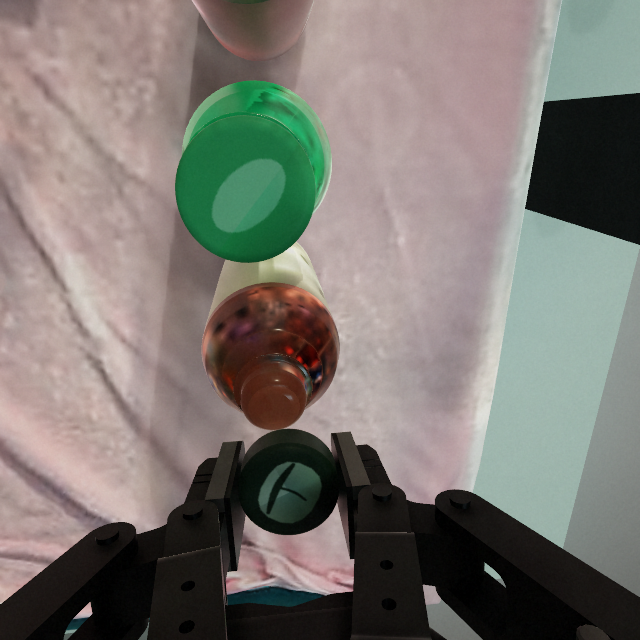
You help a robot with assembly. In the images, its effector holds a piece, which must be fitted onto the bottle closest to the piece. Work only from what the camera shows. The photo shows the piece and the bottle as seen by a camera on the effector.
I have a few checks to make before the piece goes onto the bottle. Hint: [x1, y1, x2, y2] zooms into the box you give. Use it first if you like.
[220, 340, 410, 530]
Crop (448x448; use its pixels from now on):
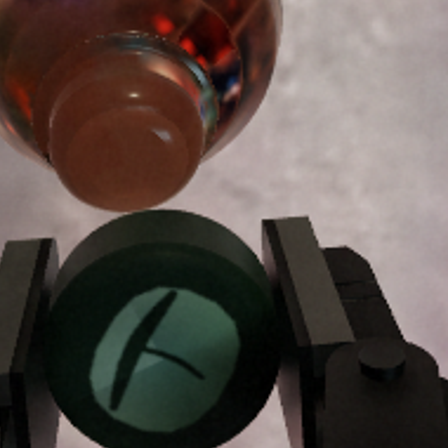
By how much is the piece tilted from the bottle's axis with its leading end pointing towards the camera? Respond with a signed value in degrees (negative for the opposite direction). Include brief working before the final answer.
If it were straight, the piece would be seen about 41° from end-on
It's seen about 26° from end-on
Its rear end leans 41 - 26 = 15° closer to the camera, so its leading end points farther from the camera
So: -15
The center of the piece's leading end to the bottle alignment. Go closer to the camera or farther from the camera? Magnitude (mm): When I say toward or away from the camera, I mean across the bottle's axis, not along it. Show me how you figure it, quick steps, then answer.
Leading end at [164, 305], bottle at [127, 162]
Gap along the axis ≈ 29.1 mm
Pushed straight on, it lands at [155, 183]
Its miss has a component of 22.4 px farther from the camera
Scale that way ≈ 5.09 px/mm
Offset = 22.4 / 5.09 = 4.4 mm
So: Closer, 4.4 mm
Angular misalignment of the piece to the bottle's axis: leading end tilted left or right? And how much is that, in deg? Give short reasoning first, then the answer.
Leading end at [164, 305]
10 mm back along its center line: [165, 340]
If it were straight, that would be at [167, 357]
The difference has a component of 1.4 px left
At about 7.62 px/mm, that's 1.4 / 7.62 = 0.2 mm
Its rear end leans asin(0.2 / 10) = 1° that way, so its leading end points right
So: Right, 1°
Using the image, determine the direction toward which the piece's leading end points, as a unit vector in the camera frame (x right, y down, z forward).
[-0.09, -0.13, 0.99]
